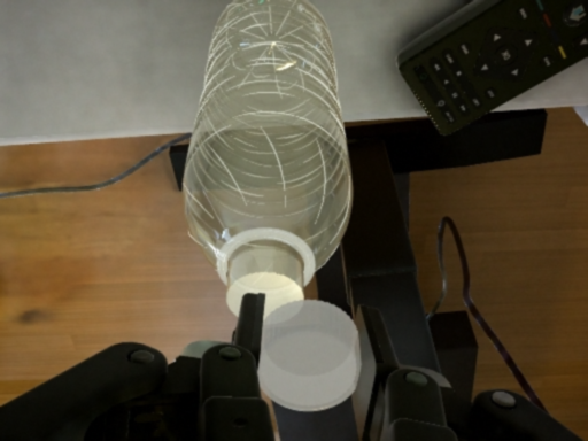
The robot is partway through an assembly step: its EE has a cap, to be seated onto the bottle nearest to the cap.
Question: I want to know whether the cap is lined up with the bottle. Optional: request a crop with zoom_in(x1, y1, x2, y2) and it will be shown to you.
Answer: zoom_in(180, 151, 470, 441)
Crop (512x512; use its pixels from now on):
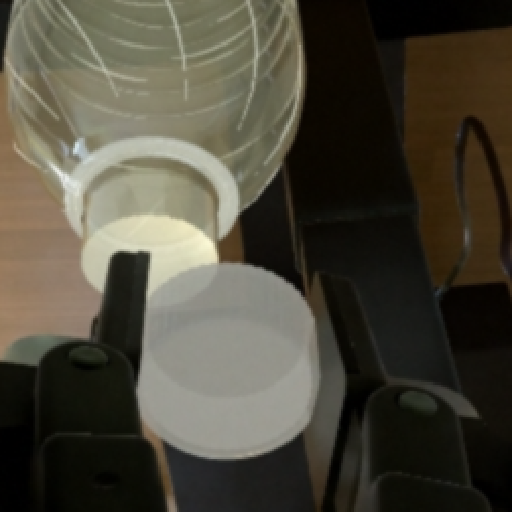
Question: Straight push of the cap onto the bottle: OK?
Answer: Not yet. Tilt the cap's tail end 14 deg further from the camera, pivoting on its leading end. Shift the cap 13 mm to the left. Then push it straight on.
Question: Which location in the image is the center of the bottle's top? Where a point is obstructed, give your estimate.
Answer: (150, 262)
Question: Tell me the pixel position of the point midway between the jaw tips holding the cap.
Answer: (225, 315)
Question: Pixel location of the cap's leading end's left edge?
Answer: (135, 335)
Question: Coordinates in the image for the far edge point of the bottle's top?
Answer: (151, 307)
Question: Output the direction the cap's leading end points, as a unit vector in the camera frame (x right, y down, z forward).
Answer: [0.01, -0.45, 0.89]
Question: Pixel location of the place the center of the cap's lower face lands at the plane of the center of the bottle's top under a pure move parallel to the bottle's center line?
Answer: (223, 261)
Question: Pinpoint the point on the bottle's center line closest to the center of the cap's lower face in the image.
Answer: (147, 338)
